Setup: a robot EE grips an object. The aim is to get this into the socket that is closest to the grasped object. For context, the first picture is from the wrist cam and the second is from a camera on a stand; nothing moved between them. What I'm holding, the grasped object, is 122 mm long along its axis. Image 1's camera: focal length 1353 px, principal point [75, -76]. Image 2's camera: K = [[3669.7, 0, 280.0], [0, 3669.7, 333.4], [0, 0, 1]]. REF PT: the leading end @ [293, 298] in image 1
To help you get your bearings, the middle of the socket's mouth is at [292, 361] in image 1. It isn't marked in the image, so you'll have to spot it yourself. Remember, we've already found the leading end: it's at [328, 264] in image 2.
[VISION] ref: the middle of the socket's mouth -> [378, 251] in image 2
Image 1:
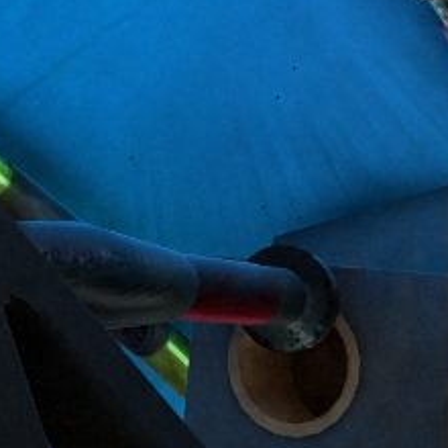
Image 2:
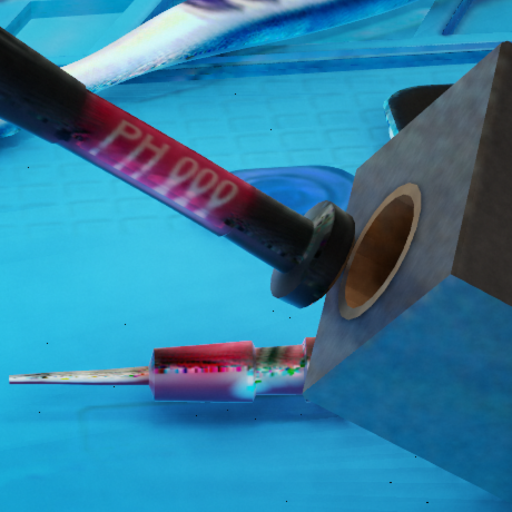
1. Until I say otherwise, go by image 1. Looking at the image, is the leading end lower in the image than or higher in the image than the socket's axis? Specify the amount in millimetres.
higher, 9 mm

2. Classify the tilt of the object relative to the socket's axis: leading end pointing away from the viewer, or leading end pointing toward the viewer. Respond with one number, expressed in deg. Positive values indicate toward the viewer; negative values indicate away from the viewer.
-1.1

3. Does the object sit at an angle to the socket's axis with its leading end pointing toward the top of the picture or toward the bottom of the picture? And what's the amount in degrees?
up, 3.1°

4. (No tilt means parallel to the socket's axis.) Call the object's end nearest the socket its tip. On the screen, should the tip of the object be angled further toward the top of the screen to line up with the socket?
No

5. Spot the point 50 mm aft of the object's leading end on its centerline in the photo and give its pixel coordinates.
[132, 284]

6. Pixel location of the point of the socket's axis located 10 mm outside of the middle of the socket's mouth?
[264, 357]

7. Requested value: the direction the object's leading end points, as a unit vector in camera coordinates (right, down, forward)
[0.50, 0.26, 0.83]

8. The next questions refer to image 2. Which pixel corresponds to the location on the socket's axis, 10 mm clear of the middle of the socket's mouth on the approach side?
[315, 217]

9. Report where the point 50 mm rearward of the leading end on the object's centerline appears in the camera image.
[15, 79]

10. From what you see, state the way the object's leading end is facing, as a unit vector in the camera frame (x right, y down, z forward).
[0.81, 0.47, 0.35]

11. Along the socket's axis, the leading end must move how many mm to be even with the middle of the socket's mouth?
3 mm

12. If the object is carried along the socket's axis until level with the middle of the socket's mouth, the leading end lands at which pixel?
[346, 274]

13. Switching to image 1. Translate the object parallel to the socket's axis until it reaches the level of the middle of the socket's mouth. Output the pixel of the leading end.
[301, 300]
